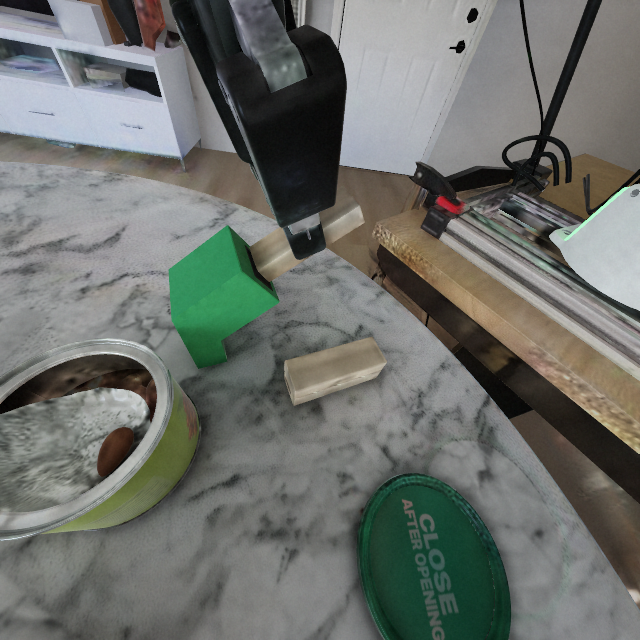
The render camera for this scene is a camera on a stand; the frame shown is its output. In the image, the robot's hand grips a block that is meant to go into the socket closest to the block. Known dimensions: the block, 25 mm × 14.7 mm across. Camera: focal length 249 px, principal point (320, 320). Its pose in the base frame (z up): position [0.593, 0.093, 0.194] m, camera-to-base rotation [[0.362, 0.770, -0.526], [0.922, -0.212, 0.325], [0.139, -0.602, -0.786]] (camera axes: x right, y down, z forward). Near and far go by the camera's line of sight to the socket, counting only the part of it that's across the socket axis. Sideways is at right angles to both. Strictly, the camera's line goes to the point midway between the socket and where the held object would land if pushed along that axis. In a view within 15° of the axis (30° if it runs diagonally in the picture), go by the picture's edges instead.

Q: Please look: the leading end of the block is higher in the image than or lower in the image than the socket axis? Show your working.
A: Leading end at (258, 264), socket at (258, 268)
Gap along the axis ≈ 0.9 mm
Pushed straight in, it lands at (257, 265)
Its miss has a component of 2.6 px up in the image
Scale that way ≈ 1.52 px/mm
Offset = 2.6 / 1.52 = 1.7 mm
Answer: higher
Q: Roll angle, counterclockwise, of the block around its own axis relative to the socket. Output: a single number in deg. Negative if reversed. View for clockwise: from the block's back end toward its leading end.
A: 1
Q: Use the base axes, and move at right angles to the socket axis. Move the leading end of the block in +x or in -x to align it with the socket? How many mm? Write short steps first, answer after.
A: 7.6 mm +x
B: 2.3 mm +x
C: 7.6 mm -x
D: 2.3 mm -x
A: Move down in the image ≈ 1.7 mm, along [0.64, 0.44, -0.63]
Move away from the camera ≈ -1.6 mm, along [-0.77, 0.36, -0.53]
x: 1.7 × 0.64 + -1.6 × -0.77 = 2.3 mm
Answer: B
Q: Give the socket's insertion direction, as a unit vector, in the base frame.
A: [0.00, -0.82, -0.57]
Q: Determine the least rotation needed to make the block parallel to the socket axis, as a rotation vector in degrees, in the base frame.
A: [3, 0, 0]
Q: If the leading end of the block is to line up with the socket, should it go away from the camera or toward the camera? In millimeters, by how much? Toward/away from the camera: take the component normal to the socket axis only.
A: Hard to tell from this view: somewhere between 7.0 mm toward and 4.0 mm away. A closer look or another angle would help.
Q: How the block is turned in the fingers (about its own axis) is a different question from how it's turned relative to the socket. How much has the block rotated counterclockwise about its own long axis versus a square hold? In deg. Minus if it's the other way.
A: 1
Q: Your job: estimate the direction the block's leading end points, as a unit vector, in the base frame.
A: [0.00, -0.85, -0.53]
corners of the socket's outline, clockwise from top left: (246, 247), (261, 262), (271, 288), (255, 274)
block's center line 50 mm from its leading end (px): (320, 225)
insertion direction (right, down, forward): [-0.84, 0.52, 0.18]
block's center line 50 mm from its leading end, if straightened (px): (319, 222)
